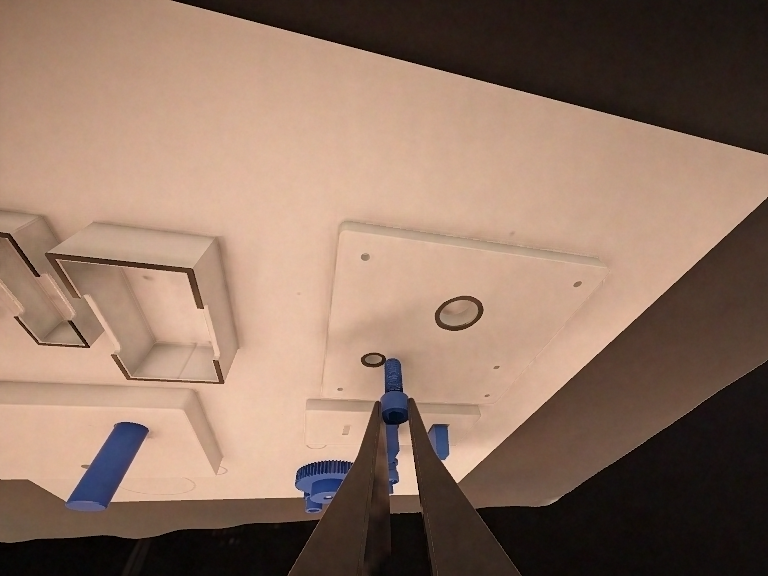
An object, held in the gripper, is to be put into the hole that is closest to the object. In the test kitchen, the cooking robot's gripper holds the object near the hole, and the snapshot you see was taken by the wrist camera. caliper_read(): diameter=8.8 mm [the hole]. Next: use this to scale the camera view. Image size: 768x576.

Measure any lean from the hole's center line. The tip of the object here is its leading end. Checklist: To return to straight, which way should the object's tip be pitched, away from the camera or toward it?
The tip should be pitched 6° toward the camera.

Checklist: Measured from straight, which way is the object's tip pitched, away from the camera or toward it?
The tip is pitched 6° away from the camera.

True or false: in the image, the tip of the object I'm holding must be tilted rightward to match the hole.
False

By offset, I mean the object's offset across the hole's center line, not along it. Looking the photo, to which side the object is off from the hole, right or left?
Right

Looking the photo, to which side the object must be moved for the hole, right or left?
Left

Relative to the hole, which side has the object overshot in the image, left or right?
Right
